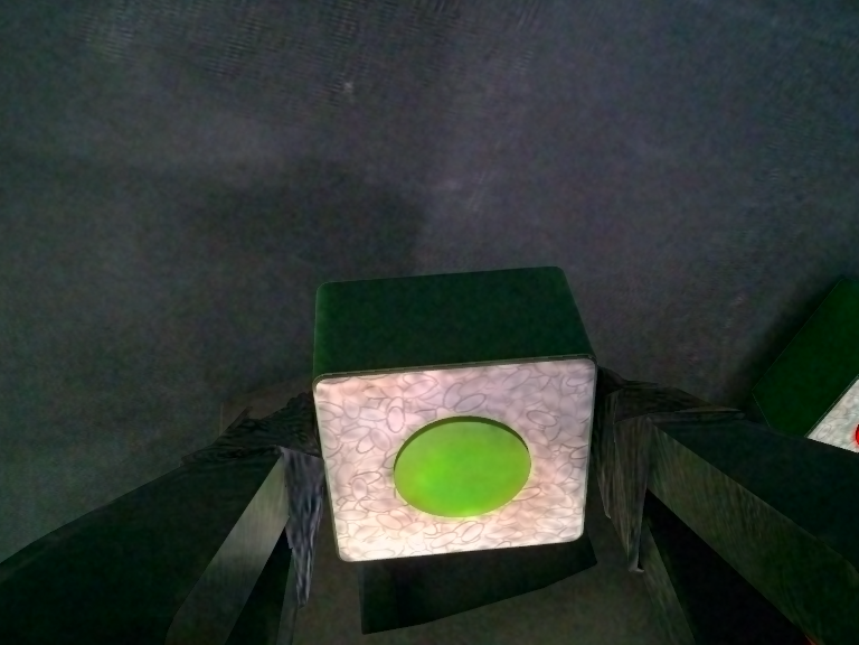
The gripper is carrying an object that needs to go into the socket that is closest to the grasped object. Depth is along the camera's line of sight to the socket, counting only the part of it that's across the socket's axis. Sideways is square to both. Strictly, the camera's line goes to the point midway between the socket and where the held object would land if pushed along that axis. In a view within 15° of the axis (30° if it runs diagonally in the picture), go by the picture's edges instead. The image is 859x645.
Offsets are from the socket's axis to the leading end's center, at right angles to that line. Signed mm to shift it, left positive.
1.2 mm

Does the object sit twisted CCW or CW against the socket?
It sits twisted 2° CW.

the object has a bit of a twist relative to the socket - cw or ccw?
cw

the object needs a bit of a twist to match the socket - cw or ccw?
ccw

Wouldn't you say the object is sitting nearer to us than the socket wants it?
Yes

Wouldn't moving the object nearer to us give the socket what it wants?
No

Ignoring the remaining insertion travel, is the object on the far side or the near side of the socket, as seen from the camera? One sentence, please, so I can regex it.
It is on the near side.

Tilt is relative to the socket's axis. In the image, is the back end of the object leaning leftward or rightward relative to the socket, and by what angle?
Rightward, 17°
